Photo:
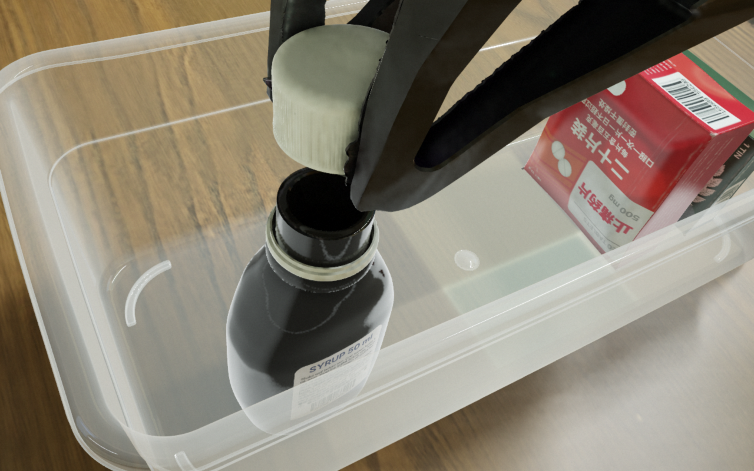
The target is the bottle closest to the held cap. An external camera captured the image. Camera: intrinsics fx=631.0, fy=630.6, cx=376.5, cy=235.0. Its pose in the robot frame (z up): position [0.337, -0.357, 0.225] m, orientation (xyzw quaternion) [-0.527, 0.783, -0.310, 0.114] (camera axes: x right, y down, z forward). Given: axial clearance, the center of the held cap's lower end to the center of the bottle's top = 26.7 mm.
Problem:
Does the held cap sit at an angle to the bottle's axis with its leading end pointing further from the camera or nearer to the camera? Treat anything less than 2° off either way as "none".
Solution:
nearer

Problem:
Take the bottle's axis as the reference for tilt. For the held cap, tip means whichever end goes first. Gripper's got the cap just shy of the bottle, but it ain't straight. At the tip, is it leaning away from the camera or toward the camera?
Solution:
Toward

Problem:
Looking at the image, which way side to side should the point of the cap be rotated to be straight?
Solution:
Left

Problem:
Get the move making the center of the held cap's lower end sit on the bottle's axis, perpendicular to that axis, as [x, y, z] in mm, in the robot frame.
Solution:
[3.3, 0.1, 0.0]

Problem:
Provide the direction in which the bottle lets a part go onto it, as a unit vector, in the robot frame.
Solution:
[0.00, 0.00, -1.00]

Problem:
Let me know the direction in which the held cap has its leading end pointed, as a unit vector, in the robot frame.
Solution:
[-0.10, -0.04, -0.99]

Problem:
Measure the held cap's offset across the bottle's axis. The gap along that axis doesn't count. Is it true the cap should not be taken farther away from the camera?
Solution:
No

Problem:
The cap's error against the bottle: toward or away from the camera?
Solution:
Toward

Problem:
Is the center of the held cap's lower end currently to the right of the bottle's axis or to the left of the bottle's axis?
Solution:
right

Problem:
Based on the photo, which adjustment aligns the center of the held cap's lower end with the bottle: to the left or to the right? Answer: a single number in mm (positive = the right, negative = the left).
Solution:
-2

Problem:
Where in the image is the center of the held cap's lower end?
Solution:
[345, 127]

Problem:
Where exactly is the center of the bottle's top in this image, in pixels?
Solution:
[327, 199]

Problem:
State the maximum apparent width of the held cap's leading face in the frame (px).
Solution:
143 px

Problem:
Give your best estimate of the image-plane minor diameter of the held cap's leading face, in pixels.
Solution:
90 px

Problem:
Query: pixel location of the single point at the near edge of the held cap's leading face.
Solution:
[338, 175]

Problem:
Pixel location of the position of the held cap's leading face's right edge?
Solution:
[415, 133]

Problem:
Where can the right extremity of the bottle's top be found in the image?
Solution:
[376, 206]

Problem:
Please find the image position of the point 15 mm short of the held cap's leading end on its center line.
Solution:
[347, 64]

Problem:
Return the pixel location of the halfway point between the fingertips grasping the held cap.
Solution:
[333, 157]

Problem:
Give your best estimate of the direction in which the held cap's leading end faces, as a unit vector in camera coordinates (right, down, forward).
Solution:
[-0.07, 0.67, 0.74]

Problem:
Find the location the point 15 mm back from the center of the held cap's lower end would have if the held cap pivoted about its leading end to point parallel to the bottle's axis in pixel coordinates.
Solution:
[353, 68]

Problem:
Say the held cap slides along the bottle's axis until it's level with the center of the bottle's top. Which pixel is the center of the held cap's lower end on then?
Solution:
[332, 209]

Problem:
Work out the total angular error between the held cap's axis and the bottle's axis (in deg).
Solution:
6°
